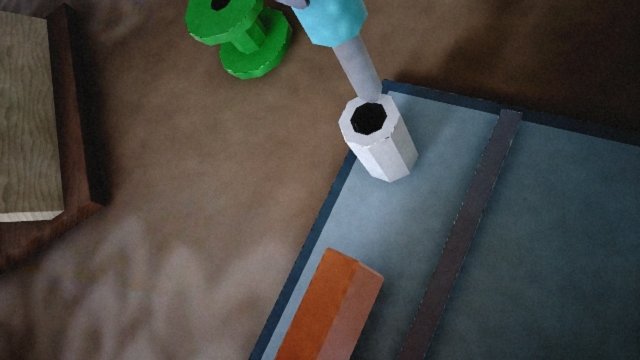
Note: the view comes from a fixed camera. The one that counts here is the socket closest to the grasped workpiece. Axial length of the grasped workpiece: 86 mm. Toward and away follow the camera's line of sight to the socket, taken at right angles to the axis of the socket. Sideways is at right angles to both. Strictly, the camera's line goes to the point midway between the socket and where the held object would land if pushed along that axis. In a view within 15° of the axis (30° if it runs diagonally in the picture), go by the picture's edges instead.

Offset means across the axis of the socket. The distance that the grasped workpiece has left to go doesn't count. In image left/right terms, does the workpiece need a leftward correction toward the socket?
Yes
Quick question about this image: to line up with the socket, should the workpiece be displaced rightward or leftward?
It should be displaced leftward.
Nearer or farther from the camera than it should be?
farther
